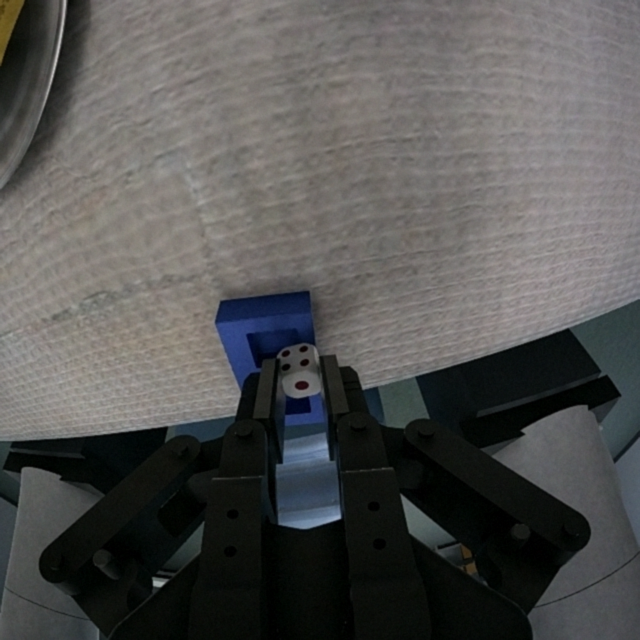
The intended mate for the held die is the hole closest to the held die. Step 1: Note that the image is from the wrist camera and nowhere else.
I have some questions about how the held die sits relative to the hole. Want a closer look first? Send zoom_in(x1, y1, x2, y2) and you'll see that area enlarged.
zoom_in(190, 260, 380, 450)
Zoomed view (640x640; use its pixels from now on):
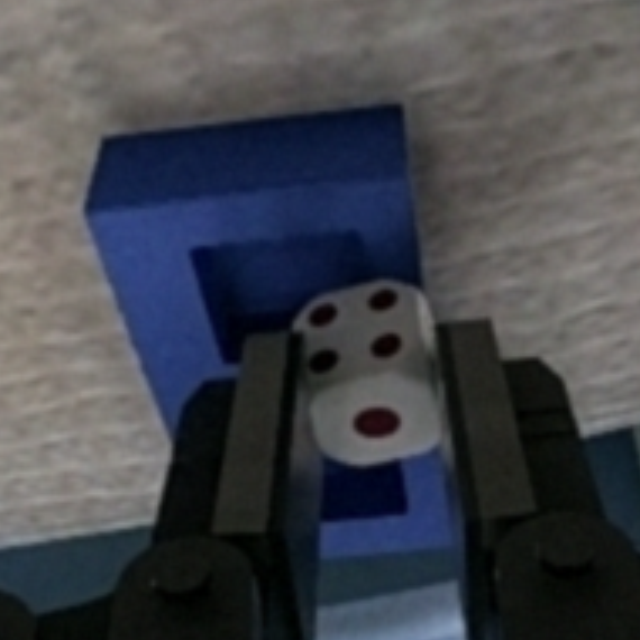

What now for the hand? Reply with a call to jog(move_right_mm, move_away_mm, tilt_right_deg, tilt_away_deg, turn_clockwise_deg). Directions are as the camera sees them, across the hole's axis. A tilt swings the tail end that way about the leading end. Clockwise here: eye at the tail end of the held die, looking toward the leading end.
jog(-10.7, -2.0, -1, 1, 10)

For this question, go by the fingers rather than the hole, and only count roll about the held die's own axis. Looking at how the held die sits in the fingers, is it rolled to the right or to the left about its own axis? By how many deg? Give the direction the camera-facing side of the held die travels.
13.0° left

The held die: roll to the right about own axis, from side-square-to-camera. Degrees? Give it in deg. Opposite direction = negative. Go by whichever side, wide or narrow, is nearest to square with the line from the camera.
-14.7
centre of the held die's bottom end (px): (370, 327)
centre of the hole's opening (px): (287, 301)
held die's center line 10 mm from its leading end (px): (374, 385)
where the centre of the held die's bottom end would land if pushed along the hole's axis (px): (370, 312)
